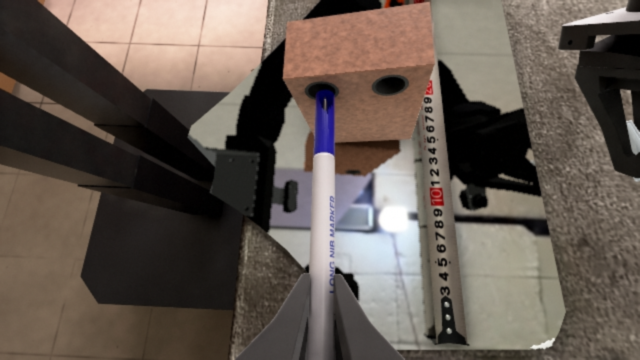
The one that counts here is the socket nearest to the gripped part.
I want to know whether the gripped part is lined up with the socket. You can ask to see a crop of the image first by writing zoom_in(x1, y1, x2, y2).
zoom_in(240, 50, 370, 180)
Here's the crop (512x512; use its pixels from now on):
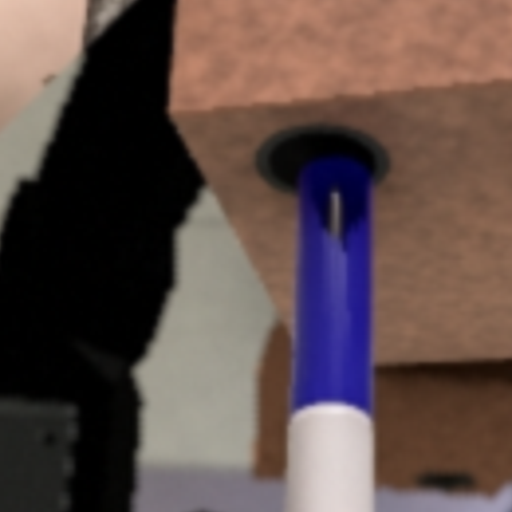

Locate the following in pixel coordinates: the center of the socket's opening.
(322, 164)

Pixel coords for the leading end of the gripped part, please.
(335, 181)

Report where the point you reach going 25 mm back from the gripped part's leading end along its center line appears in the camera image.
(332, 332)

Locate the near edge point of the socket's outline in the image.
(322, 131)

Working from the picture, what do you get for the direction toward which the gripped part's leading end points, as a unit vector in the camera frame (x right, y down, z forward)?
[0.02, -0.91, 0.42]

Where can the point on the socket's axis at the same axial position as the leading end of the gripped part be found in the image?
(321, 189)

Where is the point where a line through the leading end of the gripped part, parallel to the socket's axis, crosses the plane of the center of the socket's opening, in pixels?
(336, 156)

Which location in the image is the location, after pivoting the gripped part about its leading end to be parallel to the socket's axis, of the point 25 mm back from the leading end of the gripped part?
(330, 349)

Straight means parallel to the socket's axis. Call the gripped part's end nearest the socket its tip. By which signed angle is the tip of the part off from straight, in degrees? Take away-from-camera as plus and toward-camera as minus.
+11°

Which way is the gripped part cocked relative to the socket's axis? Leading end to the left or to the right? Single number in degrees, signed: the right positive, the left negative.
-1

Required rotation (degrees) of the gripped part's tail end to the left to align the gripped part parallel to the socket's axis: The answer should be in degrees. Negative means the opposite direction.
1
